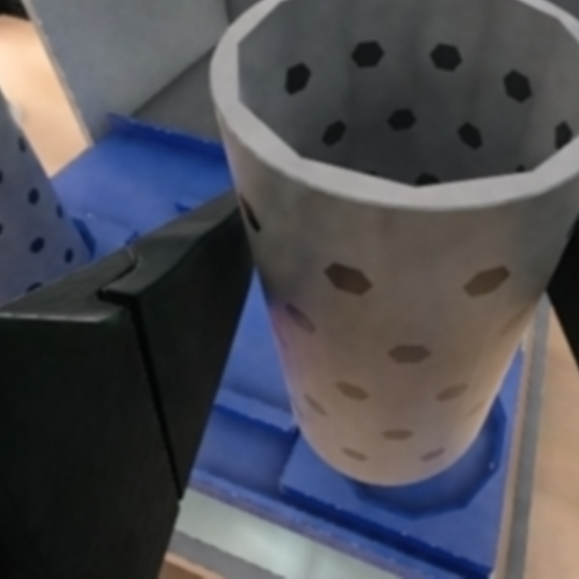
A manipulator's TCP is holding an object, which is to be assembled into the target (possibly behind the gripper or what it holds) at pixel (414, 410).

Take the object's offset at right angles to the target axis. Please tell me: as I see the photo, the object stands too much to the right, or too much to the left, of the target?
Too much to the left
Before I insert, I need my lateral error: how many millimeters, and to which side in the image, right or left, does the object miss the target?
9.7 mm, left
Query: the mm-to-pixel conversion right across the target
2.7
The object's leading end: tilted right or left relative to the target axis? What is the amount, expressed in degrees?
0 degrees
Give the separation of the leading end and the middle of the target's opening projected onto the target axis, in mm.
47.3 mm
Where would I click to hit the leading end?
(389, 371)
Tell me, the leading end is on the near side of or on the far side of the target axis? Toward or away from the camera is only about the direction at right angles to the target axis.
Near side
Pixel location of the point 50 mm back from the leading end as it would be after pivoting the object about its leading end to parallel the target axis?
(400, 267)
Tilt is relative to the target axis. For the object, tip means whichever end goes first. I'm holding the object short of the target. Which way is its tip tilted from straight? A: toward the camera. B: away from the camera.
B
